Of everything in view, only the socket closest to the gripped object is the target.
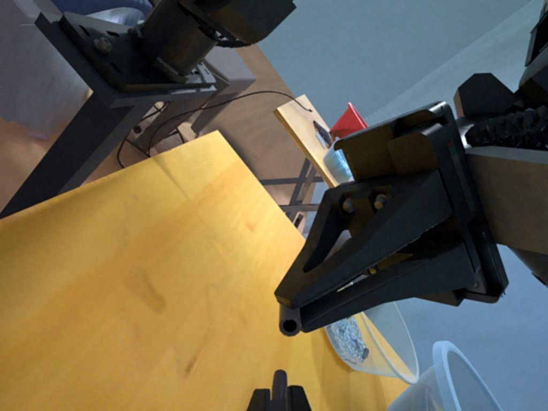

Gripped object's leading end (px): [280, 375]
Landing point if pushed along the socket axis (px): [281, 346]

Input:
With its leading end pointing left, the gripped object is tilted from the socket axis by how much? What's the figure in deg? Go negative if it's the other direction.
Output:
-1
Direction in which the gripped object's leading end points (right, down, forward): [0.06, -0.20, 0.98]

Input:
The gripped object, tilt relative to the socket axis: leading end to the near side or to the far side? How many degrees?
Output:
0°

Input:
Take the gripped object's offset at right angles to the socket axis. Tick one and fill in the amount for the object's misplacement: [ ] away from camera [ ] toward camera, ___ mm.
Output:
Away from camera, 8.8 mm

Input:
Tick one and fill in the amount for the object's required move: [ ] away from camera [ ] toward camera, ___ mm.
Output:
Toward camera, 8.8 mm
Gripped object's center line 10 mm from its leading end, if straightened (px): [279, 399]
